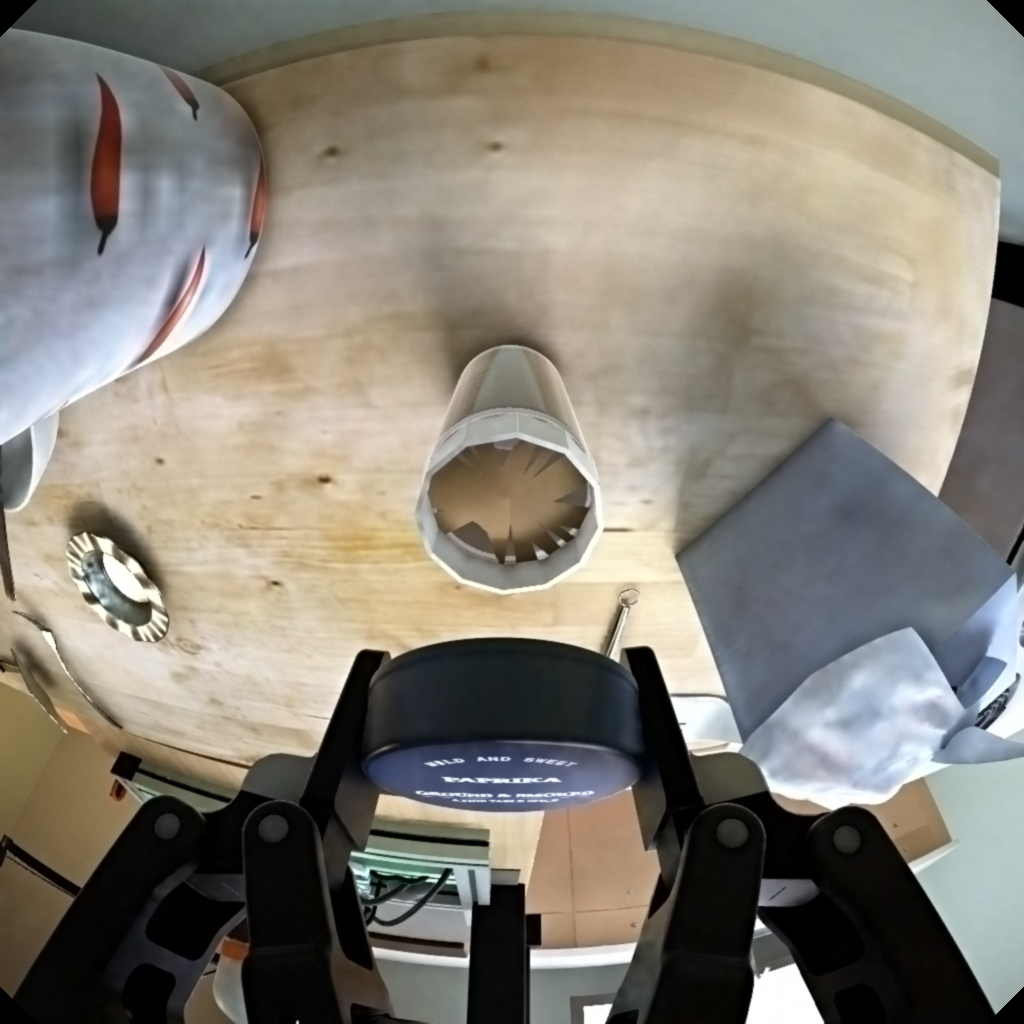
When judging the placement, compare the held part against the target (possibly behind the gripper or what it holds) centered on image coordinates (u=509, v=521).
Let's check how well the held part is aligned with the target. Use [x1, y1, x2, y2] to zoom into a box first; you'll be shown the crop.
[210, 380, 840, 1010]
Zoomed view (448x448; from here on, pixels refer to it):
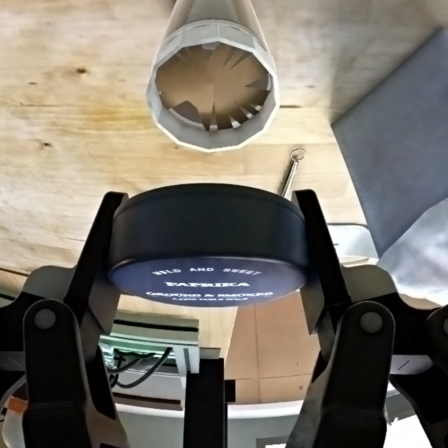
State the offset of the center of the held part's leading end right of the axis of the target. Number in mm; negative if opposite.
-0.2
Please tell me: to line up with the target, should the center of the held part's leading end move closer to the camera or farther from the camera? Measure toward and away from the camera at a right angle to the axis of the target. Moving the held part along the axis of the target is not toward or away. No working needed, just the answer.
closer
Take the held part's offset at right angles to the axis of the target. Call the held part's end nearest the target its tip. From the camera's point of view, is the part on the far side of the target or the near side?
The far side
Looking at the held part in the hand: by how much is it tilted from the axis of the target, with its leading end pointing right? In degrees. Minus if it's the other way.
-0.9
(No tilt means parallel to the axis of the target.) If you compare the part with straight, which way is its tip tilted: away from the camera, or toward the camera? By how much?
Toward the camera, 11.2 degrees
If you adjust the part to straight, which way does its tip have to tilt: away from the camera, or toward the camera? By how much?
Away from the camera, 11.2 degrees
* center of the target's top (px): x=212, y=100
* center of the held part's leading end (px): x=208, y=232
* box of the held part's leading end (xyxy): [114, 182, 304, 262]
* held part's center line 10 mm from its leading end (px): x=208, y=266
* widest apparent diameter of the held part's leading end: 191 px
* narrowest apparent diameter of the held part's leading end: 81 px
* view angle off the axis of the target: 32.5°
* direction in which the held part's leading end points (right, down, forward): [0.00, -0.68, 0.74]
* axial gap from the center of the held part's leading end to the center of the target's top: 41.4 mm
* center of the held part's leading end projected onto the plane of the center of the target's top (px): x=211, y=138
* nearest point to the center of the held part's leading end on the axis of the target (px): x=210, y=193
